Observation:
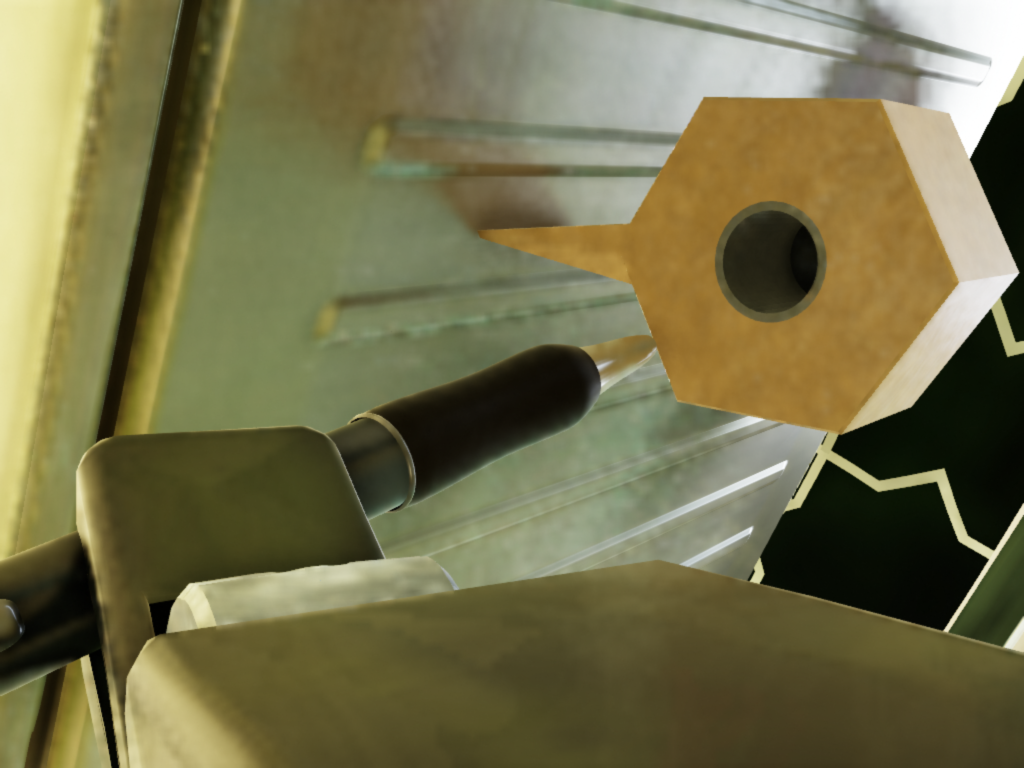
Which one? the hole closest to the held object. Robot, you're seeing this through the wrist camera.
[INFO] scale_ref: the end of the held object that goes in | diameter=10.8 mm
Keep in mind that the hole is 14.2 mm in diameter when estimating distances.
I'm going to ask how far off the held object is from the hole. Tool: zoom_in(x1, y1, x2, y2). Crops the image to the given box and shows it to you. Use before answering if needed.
zoom_in(490, 120, 950, 580)
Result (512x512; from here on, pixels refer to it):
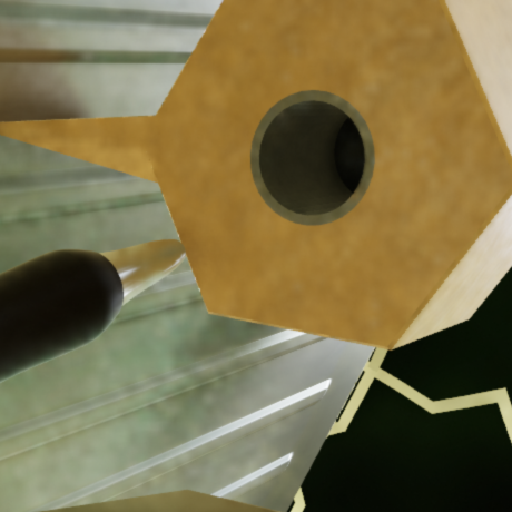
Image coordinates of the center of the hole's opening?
(310, 158)
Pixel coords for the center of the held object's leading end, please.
(177, 250)
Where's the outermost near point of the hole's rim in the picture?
(364, 150)
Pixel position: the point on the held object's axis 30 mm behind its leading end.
(8, 323)
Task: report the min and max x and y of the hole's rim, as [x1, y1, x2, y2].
[259, 100, 364, 215]
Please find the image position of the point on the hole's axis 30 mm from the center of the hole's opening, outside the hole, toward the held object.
(183, 168)
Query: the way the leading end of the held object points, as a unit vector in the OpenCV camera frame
[0.66, -0.28, 0.70]
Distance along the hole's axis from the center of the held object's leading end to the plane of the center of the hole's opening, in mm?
16.8 mm
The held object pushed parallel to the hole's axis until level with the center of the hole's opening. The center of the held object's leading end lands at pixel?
(245, 238)
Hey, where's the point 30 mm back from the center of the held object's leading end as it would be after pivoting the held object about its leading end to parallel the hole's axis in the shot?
(19, 278)
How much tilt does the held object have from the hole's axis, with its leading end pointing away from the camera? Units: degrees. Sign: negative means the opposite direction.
-5
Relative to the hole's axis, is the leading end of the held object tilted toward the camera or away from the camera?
toward
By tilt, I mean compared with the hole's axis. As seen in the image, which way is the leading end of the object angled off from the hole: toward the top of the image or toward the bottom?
top
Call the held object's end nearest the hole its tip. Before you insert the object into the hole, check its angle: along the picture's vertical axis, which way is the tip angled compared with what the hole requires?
Up
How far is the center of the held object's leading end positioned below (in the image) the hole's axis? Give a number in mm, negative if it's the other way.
9.0
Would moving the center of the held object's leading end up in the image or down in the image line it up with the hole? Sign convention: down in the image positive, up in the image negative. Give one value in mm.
-9.0
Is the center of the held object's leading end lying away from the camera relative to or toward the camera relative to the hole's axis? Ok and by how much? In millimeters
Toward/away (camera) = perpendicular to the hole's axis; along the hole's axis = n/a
away, 10.4 mm
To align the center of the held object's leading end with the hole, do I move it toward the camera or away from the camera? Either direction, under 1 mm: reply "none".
toward
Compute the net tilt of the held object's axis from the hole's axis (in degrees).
10 deg
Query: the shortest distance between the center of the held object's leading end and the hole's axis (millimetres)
13.7 mm
